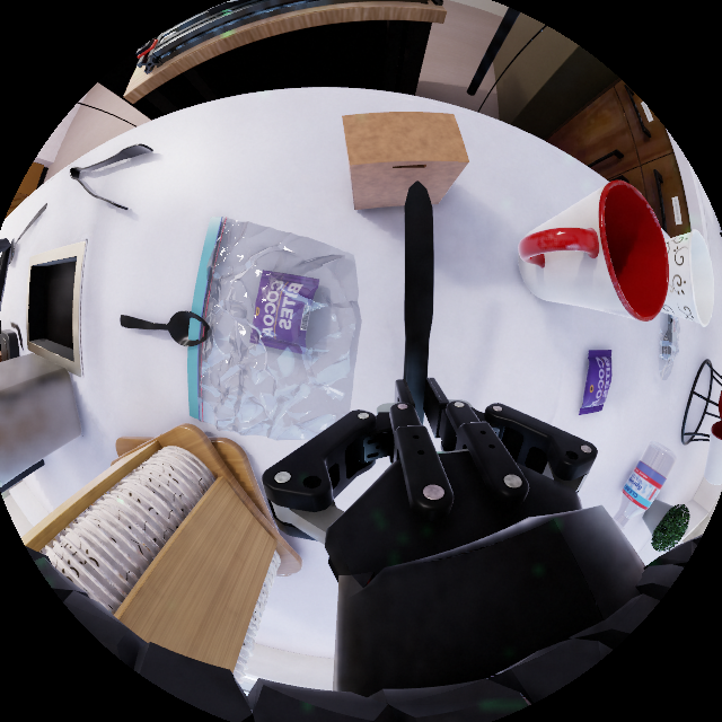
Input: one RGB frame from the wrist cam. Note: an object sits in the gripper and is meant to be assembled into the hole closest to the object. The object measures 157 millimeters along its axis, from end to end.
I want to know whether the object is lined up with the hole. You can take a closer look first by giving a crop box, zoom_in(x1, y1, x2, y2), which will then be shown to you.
zoom_in(350, 110, 510, 270)
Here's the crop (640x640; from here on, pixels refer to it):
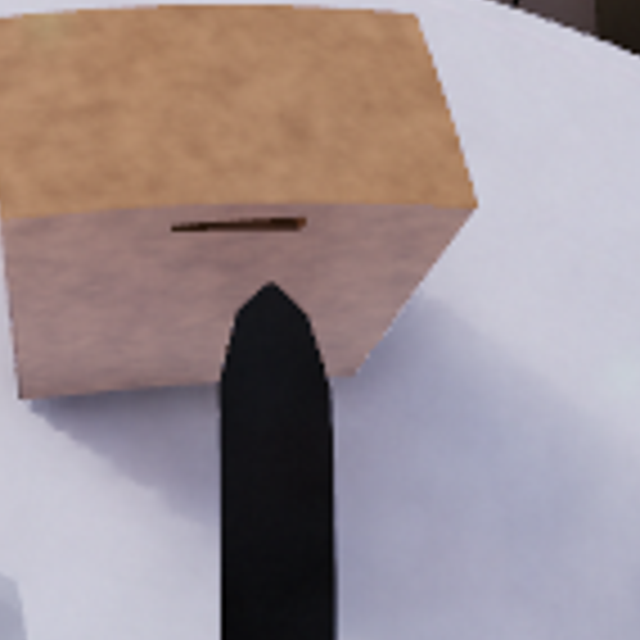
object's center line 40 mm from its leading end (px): (276, 558)
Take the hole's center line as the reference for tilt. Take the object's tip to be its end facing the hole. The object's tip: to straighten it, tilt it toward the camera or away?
Away, by 8°.
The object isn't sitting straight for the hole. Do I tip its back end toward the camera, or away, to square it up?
Toward
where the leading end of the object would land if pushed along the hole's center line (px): (257, 217)
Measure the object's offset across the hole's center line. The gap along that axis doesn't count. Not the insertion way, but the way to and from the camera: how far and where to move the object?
2.2 mm farther from the camera
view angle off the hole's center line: 61 deg
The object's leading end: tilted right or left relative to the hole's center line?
right
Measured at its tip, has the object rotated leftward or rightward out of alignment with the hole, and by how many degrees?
Rightward, 9°
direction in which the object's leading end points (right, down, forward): [-0.02, -0.93, -0.36]
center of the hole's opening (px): (238, 227)
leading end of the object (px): (271, 282)
